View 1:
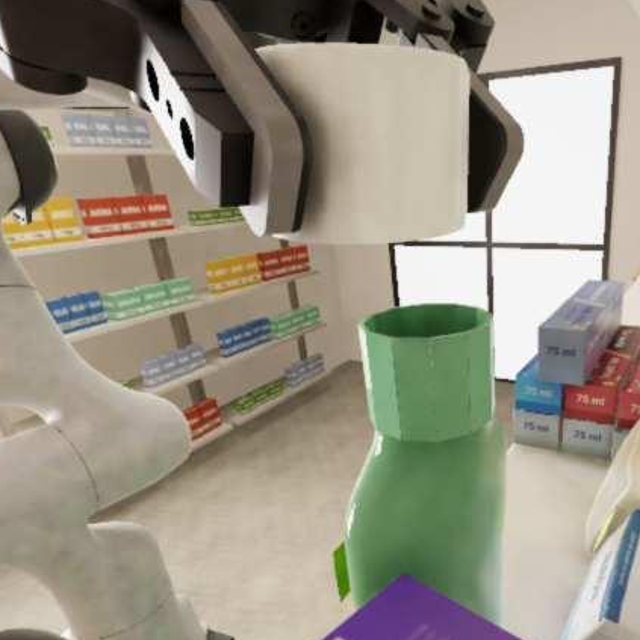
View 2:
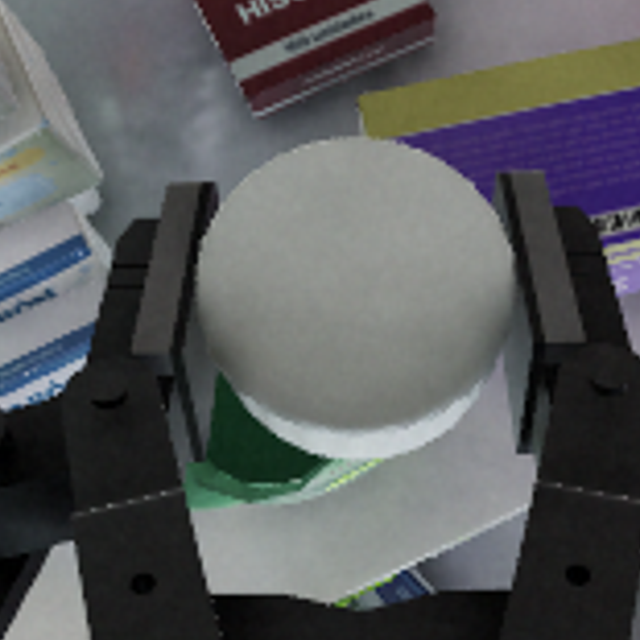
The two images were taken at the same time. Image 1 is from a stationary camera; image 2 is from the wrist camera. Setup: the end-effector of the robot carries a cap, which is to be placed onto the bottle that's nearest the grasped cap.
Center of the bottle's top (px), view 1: (425, 319)
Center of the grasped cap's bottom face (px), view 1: (370, 226)
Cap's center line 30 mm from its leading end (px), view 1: (359, 69)
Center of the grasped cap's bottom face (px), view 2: (358, 330)
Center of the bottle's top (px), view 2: (252, 402)
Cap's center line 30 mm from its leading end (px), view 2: (357, 287)
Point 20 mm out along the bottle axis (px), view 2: (239, 398)
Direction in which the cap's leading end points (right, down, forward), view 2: [0.09, 0.21, 0.97]
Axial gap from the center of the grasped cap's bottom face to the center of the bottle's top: 27.4 mm
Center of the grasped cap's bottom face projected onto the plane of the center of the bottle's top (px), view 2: (360, 346)
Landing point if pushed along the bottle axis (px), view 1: (383, 343)
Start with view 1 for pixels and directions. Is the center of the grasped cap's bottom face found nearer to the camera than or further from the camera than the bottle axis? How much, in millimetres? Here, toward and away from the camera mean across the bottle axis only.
Nearer, 19.2 mm
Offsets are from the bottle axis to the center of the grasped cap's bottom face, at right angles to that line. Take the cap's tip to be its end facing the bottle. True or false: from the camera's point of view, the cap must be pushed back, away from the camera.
True
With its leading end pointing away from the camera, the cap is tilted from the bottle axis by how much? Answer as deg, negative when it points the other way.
4
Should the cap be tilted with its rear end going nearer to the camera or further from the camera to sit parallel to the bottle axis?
Further
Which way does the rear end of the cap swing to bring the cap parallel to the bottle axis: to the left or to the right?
Left
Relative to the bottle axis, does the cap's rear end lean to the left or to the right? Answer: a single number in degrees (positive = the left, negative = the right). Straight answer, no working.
-2
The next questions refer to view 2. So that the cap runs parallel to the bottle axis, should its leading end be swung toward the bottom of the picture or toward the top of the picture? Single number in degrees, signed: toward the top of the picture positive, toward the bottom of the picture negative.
5
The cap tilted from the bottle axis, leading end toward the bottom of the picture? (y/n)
Yes
